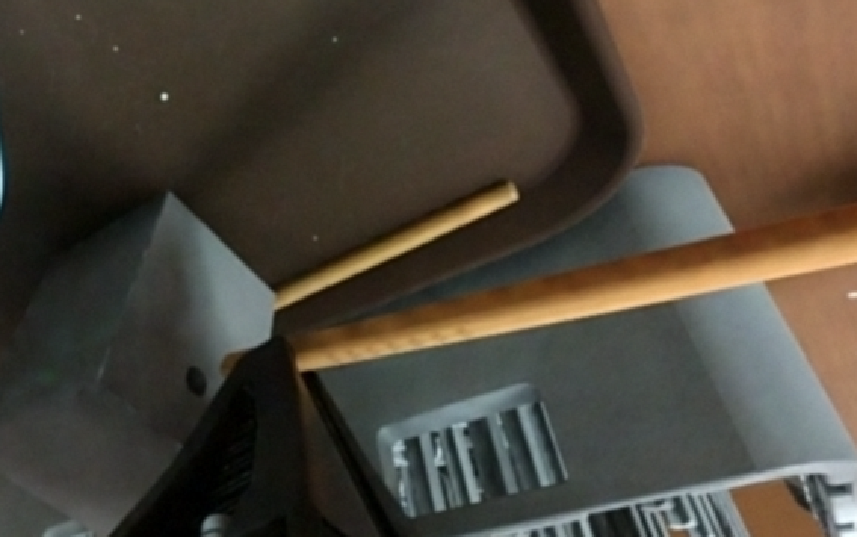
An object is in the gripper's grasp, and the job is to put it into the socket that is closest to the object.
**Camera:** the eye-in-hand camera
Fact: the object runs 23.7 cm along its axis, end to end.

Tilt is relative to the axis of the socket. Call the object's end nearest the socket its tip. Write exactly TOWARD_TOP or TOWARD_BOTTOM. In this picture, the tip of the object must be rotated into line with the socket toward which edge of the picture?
TOWARD_BOTTOM

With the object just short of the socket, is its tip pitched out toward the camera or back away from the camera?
Back away from the camera

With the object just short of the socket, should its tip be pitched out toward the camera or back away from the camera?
Out toward the camera

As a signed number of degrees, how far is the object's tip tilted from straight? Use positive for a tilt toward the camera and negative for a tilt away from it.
-15°
